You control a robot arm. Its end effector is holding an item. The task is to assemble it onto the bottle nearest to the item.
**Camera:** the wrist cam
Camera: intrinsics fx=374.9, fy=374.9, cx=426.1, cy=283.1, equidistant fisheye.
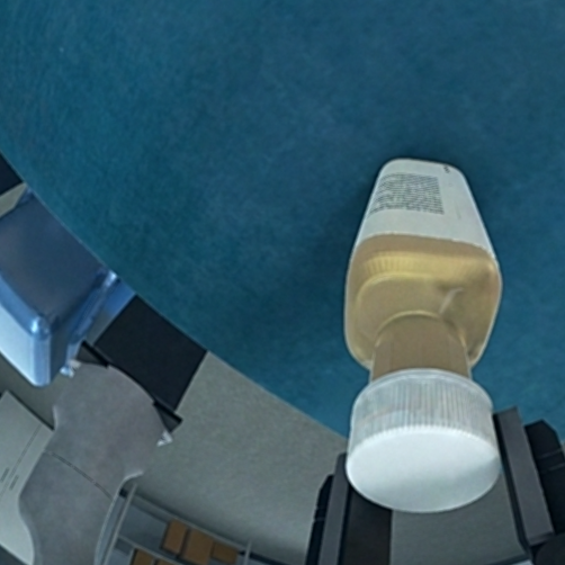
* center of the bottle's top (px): (420, 401)
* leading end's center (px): (422, 421)
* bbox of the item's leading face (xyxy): [352, 368, 493, 462]
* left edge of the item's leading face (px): (352, 421)
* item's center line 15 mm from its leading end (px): (423, 466)
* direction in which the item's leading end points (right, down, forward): [-0.02, -0.44, 0.90]
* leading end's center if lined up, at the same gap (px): (421, 434)
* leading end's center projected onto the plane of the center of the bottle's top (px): (422, 388)
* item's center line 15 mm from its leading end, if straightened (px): (424, 470)

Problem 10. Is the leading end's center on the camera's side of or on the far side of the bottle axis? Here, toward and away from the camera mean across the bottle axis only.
camera's side

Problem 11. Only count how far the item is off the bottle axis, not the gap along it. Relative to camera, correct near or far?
Far

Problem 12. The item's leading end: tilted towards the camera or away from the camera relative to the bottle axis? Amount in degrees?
away, 7°

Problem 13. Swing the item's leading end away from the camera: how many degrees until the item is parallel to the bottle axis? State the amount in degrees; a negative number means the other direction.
-7
